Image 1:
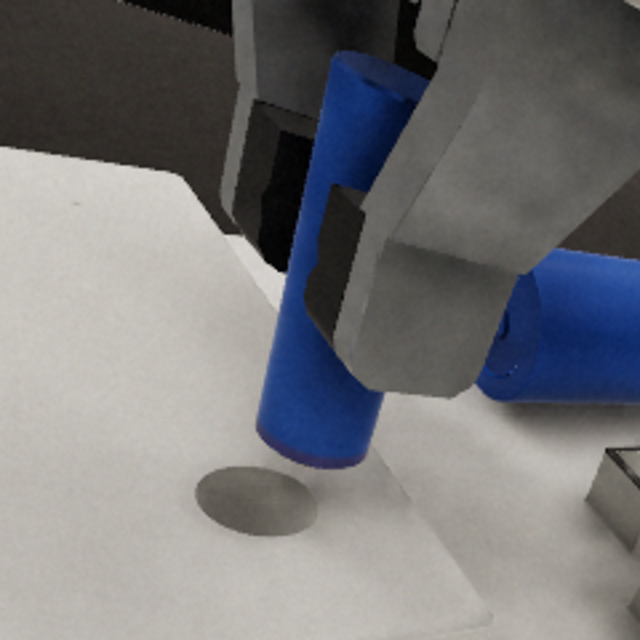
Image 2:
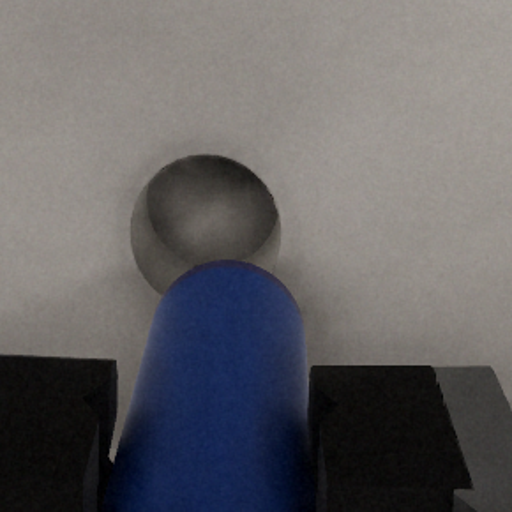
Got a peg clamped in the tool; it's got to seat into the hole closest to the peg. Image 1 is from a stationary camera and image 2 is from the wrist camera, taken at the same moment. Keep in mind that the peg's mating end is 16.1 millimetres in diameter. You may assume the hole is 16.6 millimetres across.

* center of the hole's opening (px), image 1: (259, 499)
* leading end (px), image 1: (312, 439)
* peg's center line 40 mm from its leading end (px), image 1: (378, 165)
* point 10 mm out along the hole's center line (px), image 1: (266, 441)
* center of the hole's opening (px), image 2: (205, 232)
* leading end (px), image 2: (228, 336)
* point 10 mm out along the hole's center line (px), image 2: (198, 261)
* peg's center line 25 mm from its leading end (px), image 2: (213, 487)
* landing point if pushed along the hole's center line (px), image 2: (231, 307)
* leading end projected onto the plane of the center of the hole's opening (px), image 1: (304, 483)
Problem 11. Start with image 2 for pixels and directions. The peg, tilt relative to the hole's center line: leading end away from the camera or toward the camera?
toward
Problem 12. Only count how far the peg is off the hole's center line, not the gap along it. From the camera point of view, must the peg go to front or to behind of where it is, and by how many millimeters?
To front, 7.5 mm
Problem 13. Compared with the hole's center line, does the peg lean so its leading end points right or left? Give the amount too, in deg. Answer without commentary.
left, 1 deg
